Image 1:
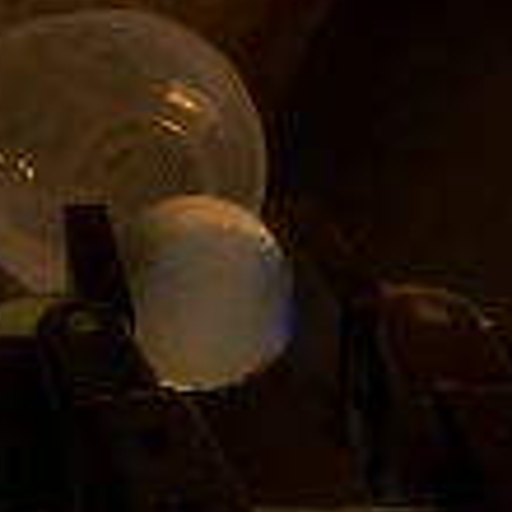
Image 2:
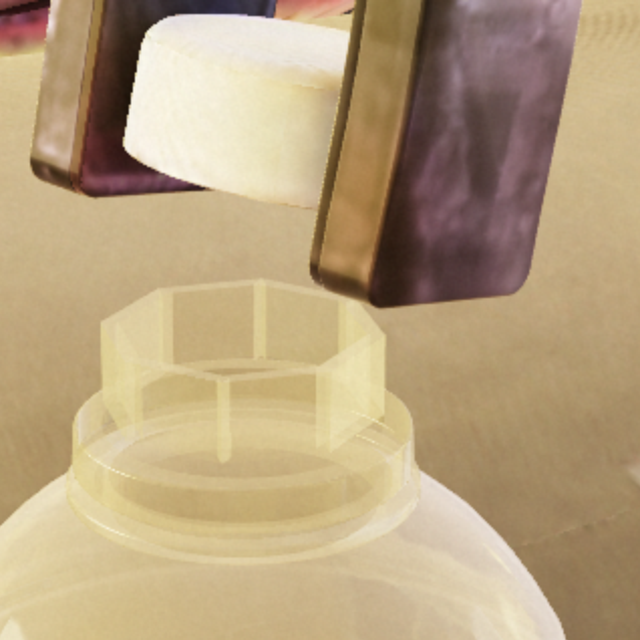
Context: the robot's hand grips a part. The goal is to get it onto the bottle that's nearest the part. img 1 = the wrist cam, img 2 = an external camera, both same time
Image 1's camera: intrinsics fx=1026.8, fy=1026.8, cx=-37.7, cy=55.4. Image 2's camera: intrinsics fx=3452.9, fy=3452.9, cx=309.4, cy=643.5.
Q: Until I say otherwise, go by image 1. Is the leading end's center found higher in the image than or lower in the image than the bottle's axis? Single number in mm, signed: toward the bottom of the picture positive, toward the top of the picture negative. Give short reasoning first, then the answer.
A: Leading end at x=192, y=279, bottle at x=149, y=200
Gap along the axis ≈ 9.6 mm
Pushed straight on, it lands at x=179, y=264
Its miss has a component of 63.9 px toward the bottom of the picture
Scale that way ≈ 5.81 px/mm
Offset = 63.9 / 5.81 = 11.0 mm
Answer: 11.0
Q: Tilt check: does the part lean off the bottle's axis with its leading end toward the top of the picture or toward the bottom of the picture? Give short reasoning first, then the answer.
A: Leading end at x=192, y=279
10 mm back along its center line: x=204, y=310
If it were straight, that would be at x=206, y=296
The difference has a component of 14.2 px toward the bottom of the picture
At about 6.51 px/mm, that's 14.2 / 6.51 = 2.2 mm
Its tail end leans asin(2.2 / 10) = 13° that way, so its leading end points toward the top of the picture
Answer: Up
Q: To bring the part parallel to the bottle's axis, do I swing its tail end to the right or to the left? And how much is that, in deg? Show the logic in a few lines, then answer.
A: Leading end at x=192, y=279
10 mm back along its center line: x=204, y=310
If it were straight, that would be at x=206, y=296
The difference has a component of 1.4 px to the left
At about 6.59 px/mm, that's 1.4 / 6.59 = 0.2 mm
Its tail end leans asin(0.2 / 10) = 1° that way, so its leading end points to the right
Answer: Right, 1°
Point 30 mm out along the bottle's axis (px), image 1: x=188, y=239
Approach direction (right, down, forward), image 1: [0.00, -0.04, 1.00]
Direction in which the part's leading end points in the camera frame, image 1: [0.02, -0.26, 0.97]
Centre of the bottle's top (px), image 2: x=242, y=328
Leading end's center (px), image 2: x=292, y=174
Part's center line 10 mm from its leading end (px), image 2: x=312, y=58
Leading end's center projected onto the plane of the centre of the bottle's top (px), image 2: x=292, y=280
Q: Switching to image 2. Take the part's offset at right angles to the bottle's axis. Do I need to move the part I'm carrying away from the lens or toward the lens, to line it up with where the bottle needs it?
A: I need to move it toward the lens.
